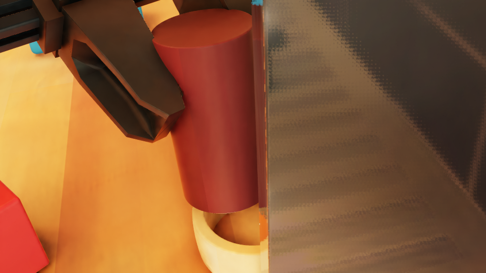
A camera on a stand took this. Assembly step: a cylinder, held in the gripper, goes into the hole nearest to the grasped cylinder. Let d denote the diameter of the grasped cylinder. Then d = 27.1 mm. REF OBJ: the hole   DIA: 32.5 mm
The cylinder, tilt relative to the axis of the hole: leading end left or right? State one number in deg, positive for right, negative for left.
0
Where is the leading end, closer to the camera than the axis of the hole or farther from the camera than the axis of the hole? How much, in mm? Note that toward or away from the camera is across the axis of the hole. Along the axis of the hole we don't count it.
0 mm
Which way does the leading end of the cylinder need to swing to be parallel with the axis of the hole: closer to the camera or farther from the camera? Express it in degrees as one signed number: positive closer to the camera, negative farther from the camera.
-7
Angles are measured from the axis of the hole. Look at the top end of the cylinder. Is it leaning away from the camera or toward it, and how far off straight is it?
Away from the camera, 7 degrees
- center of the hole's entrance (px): [255, 204]
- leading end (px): [228, 185]
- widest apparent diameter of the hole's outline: 105 px
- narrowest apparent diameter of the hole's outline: 75 px
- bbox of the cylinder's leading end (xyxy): [183, 160, 272, 214]
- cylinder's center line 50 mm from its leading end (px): [202, 28]
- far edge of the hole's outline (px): [250, 169]
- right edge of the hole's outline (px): [308, 196]
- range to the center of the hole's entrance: 18.0 cm
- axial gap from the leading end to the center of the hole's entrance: 10 mm
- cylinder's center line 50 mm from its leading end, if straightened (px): [205, 38]
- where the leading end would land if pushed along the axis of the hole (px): [231, 207]
